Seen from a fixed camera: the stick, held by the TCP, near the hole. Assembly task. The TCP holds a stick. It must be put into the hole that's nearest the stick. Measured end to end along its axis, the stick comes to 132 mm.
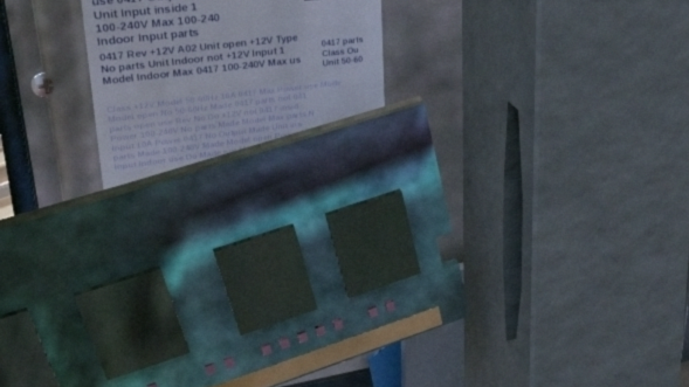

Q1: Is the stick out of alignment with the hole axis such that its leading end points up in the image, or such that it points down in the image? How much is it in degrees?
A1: Up, 9°
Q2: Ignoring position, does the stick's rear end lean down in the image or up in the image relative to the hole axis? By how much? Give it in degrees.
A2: Down, 9°
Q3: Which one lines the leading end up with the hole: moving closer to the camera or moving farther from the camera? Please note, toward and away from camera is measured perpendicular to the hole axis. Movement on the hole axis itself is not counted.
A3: Closer
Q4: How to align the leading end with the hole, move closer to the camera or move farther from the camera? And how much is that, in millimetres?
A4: Closer, 1 mm
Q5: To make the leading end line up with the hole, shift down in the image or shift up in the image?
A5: Down
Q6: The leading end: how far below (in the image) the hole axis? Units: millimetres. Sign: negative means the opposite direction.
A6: -4
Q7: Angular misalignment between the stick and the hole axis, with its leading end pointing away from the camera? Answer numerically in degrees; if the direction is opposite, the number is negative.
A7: -6
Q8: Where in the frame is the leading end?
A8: (446, 210)
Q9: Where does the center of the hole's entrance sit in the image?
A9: (512, 232)
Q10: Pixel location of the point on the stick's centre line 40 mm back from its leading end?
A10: (110, 319)
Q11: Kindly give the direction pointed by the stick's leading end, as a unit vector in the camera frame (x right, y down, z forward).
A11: [0.90, -0.30, 0.32]
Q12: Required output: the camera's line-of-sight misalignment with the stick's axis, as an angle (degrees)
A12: 79°
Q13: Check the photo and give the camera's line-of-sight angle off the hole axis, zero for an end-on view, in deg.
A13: 70°
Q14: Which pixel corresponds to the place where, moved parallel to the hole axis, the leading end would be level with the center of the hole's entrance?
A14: (505, 201)
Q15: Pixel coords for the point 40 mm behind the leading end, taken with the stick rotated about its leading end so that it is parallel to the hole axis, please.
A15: (97, 266)
